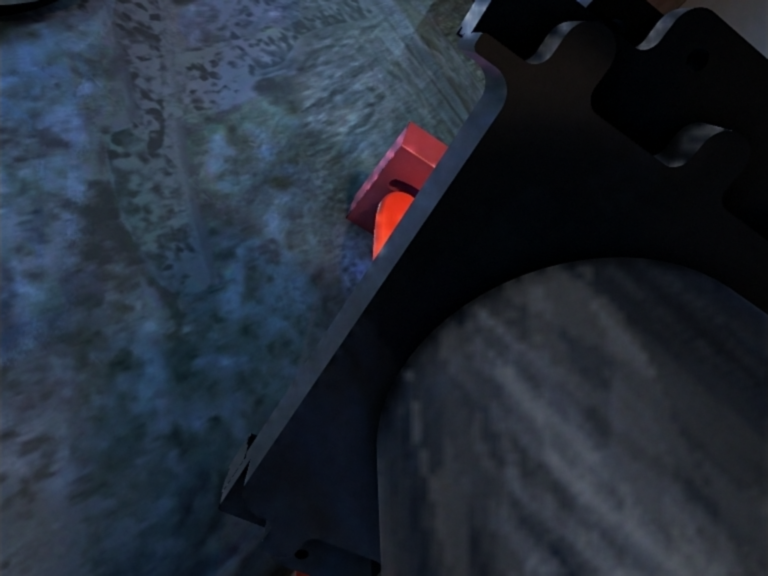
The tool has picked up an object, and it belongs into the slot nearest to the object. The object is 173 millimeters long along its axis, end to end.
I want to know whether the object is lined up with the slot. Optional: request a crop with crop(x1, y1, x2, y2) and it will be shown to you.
crop(340, 130, 450, 240)
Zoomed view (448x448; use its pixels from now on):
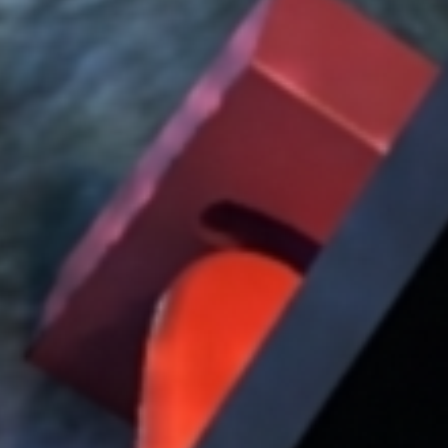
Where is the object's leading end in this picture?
[272, 280]
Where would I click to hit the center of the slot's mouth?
[295, 263]
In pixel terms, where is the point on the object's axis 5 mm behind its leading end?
[267, 309]
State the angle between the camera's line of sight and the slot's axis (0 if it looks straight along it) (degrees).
39 degrees
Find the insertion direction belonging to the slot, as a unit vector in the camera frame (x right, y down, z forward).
[0.23, -0.73, 0.65]
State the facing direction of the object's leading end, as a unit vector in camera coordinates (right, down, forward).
[0.14, -0.73, 0.67]
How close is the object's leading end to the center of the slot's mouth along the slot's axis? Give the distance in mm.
1.2 mm
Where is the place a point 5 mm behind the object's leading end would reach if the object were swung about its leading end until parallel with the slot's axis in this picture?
[263, 309]
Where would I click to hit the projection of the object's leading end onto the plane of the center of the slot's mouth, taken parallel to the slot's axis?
[275, 273]
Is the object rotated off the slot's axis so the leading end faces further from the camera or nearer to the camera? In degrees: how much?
Further, 2 degrees
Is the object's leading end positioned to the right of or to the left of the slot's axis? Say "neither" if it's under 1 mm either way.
Left
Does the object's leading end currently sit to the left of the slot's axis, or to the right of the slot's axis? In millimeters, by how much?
Left, 1.8 mm
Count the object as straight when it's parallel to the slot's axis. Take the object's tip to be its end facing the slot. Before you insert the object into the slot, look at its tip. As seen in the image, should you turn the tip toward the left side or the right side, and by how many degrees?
The right side, 5 degrees
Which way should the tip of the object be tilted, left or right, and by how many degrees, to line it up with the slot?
Right, 5 degrees
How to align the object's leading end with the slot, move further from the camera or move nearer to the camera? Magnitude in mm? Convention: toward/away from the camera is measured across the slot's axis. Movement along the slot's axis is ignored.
Nearer, 2.2 mm
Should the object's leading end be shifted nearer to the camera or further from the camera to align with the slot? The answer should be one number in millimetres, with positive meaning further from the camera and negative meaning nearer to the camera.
-2.2
